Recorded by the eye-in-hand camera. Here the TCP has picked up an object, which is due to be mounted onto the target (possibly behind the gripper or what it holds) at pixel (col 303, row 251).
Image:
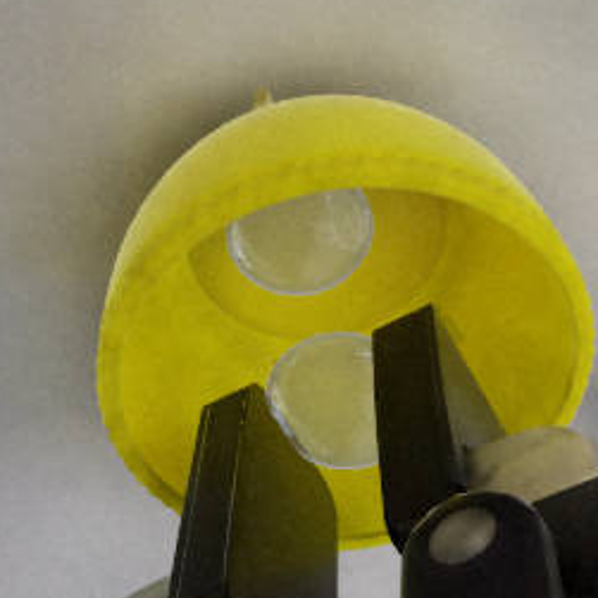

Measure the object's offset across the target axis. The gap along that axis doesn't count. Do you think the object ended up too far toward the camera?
No

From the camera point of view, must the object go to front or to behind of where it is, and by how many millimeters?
To front, 8.4 mm

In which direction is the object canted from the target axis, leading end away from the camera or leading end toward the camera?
Away

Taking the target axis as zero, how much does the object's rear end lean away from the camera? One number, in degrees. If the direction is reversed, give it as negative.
-3

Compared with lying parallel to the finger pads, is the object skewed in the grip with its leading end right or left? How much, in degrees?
0°

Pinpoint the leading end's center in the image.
(342, 389)

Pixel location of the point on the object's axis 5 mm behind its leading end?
(344, 415)

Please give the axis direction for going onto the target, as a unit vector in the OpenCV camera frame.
[-0.11, -0.66, 0.75]

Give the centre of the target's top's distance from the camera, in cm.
14.2 cm

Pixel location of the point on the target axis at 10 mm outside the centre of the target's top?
(311, 295)

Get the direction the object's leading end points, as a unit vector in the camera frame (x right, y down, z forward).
[-0.05, -0.63, 0.78]

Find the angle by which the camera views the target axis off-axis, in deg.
34°

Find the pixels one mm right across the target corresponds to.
7.6

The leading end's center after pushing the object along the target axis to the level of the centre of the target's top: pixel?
(324, 300)
